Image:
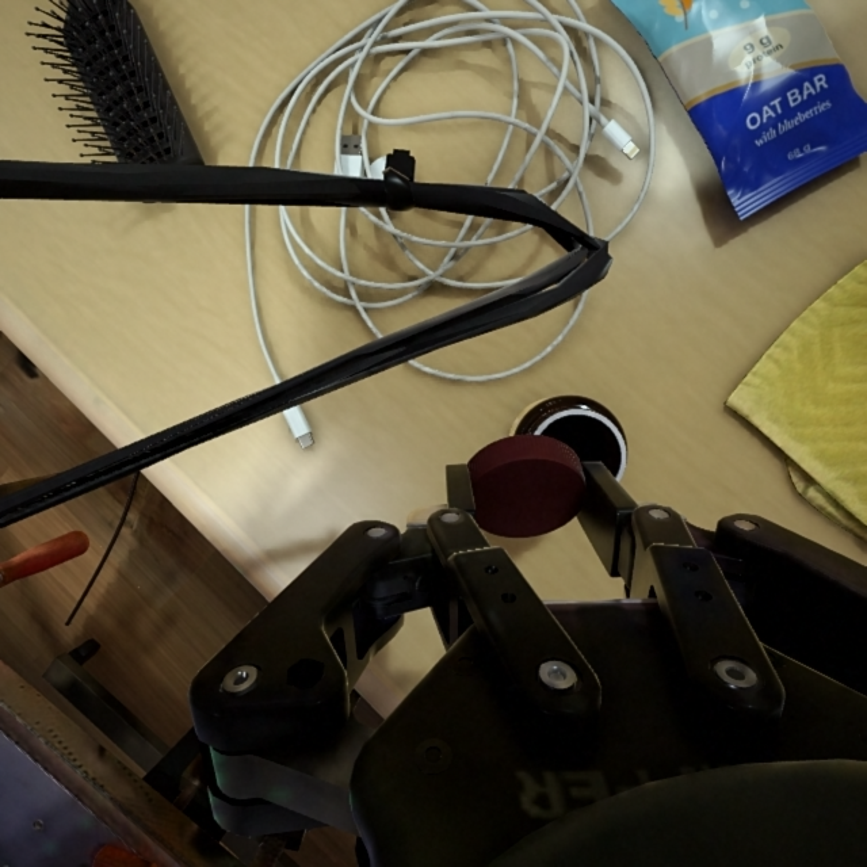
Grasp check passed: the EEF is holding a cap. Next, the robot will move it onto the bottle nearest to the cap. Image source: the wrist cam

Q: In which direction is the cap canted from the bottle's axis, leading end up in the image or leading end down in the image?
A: Up
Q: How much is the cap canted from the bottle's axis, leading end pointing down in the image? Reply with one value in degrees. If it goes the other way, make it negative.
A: -38
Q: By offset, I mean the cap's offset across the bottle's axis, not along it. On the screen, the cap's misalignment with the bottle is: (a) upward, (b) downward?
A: (b) downward
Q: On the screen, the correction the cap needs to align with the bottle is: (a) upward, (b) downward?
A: (a) upward
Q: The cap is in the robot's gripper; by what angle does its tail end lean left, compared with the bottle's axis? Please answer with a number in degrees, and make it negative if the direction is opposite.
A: -7
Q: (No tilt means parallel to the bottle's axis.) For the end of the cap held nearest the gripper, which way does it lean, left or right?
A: right
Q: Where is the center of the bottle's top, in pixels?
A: (576, 457)
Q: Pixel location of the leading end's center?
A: (520, 478)
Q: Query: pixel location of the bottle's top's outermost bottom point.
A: (576, 505)
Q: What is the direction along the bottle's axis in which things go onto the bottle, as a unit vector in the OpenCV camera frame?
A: [0.14, -0.05, 0.99]
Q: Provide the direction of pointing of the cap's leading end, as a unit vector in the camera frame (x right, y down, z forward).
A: [-0.01, -0.66, 0.75]
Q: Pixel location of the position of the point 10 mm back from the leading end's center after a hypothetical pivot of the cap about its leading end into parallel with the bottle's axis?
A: (522, 482)
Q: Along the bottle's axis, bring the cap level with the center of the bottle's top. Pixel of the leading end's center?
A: (519, 473)
